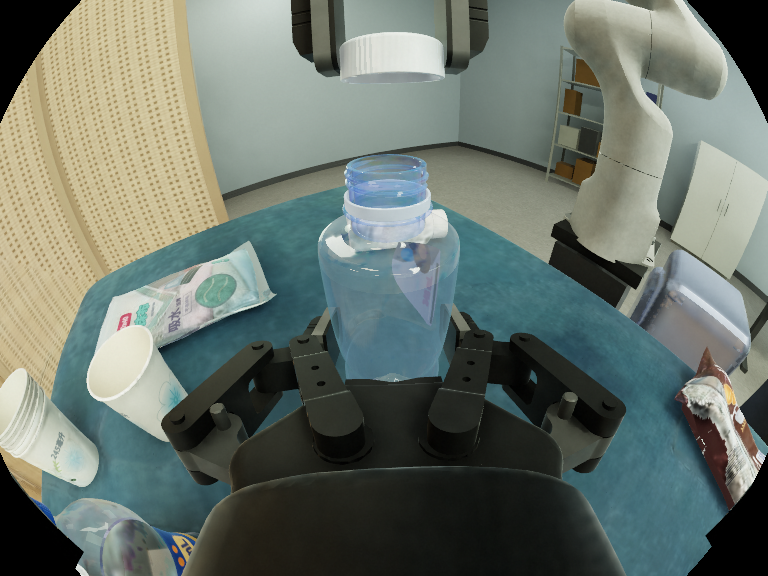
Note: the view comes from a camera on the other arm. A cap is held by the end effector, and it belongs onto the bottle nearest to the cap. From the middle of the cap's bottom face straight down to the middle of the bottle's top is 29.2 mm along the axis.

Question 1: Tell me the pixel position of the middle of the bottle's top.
[386, 162]
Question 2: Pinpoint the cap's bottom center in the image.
[392, 78]
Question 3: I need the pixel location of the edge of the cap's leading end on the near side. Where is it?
[393, 71]
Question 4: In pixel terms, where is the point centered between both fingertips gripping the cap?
[391, 49]
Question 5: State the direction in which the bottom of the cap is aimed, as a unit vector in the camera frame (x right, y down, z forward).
[0.04, 0.82, 0.57]
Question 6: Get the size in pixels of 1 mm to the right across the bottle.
2.9
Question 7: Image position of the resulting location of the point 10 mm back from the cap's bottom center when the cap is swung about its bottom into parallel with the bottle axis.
[391, 48]
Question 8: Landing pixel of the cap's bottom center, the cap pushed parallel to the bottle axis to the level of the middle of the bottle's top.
[394, 164]
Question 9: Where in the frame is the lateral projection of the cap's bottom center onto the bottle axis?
[383, 79]
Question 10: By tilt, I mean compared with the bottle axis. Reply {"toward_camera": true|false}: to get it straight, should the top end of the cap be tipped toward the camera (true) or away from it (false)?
{"toward_camera": true}
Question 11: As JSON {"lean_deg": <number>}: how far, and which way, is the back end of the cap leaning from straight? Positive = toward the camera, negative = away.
{"lean_deg": -4}
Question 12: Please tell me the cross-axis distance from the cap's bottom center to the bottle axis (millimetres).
4.3
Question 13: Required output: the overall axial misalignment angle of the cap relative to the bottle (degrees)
5
